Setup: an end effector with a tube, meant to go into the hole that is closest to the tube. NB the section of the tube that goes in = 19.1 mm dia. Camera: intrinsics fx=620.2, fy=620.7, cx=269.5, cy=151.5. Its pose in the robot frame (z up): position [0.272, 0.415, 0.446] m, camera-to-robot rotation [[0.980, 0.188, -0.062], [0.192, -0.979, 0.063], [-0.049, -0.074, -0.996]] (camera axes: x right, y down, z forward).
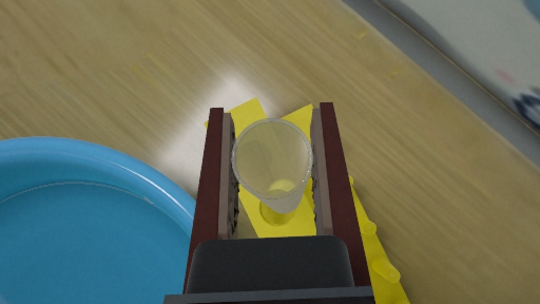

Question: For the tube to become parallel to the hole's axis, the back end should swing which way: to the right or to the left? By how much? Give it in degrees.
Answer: Left, 1 deg
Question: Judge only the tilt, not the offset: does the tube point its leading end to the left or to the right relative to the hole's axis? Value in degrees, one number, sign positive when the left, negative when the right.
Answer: 1
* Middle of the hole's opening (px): x=277, y=207
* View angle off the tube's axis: 3 deg
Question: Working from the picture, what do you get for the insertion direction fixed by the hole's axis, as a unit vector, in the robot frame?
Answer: [0.00, 0.00, -1.00]
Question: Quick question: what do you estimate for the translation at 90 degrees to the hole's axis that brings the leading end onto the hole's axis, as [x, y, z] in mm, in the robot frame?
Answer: [-2.7, -7.2, 0.0]
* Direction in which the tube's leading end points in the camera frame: [0.04, 0.12, 0.99]
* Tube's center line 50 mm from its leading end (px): x=282, y=191
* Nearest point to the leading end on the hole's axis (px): x=276, y=208
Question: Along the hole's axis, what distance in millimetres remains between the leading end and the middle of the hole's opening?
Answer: Unclear when looking along the axis: probably 0 to 26 mm. A side view would settle it.
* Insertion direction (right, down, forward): [0.05, 0.07, 1.00]
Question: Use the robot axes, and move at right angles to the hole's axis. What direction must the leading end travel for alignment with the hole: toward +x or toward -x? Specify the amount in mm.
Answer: -x, 2.7 mm
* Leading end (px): x=283, y=196
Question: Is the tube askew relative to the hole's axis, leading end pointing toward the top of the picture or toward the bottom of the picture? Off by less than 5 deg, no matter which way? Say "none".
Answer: none
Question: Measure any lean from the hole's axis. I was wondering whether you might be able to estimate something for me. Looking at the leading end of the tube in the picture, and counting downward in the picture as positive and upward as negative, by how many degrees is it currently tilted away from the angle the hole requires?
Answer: +2°
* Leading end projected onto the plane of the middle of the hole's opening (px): x=284, y=196
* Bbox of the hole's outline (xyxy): [259, 189, 296, 226]
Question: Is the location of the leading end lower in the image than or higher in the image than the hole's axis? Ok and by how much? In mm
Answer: Higher, 6.5 mm
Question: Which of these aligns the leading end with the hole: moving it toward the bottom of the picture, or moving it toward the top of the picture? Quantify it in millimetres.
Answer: Down, 6.5 mm
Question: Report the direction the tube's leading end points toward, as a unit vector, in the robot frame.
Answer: [0.00, -0.04, -1.00]
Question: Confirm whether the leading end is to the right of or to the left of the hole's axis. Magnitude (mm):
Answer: Right, 4.1 mm
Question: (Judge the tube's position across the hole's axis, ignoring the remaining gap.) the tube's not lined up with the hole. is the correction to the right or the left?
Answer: to the left
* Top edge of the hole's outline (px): x=277, y=188
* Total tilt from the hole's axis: 3 deg
